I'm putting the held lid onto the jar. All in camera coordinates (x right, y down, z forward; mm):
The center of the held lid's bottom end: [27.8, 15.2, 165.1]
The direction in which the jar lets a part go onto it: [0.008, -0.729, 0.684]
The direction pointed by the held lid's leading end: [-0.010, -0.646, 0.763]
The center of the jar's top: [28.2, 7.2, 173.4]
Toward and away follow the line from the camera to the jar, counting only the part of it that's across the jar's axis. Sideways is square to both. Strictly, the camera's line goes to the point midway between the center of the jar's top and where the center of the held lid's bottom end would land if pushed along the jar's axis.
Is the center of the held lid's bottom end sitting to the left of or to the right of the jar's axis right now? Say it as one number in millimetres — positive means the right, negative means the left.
0
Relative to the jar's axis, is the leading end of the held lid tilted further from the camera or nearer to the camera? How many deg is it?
6° further
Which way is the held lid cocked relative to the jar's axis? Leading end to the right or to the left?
Left
